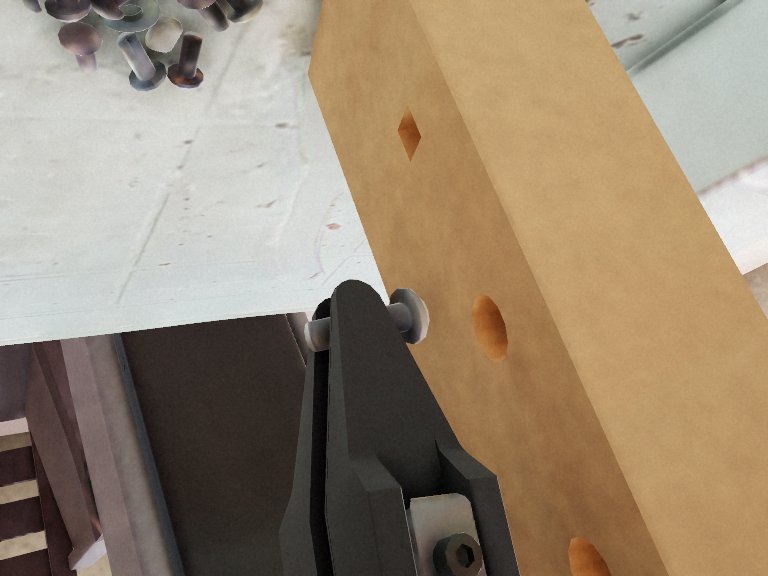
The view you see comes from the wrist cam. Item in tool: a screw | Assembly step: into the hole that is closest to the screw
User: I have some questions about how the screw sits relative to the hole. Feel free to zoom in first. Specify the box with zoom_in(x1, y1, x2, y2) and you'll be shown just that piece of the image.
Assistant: zoom_in(220, 140, 530, 450)
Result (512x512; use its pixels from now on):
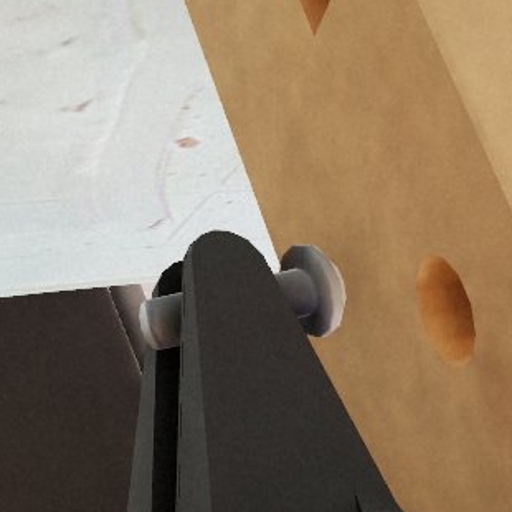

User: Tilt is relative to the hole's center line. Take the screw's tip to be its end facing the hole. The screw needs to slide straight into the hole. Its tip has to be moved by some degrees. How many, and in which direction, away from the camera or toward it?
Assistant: 13 degrees, toward the camera.

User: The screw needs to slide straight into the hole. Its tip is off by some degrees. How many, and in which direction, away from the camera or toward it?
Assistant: 13 degrees, away from the camera.

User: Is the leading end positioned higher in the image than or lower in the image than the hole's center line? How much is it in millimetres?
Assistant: 5.0 mm higher

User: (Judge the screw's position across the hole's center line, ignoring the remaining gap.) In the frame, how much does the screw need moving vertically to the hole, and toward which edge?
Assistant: 5.0 mm, toward the bottom edge
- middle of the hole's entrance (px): (444, 310)
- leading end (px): (326, 286)
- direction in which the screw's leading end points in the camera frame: [0.82, -0.16, 0.55]
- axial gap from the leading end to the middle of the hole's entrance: 12.5 mm
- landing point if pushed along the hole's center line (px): (435, 263)
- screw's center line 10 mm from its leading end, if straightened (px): (234, 306)
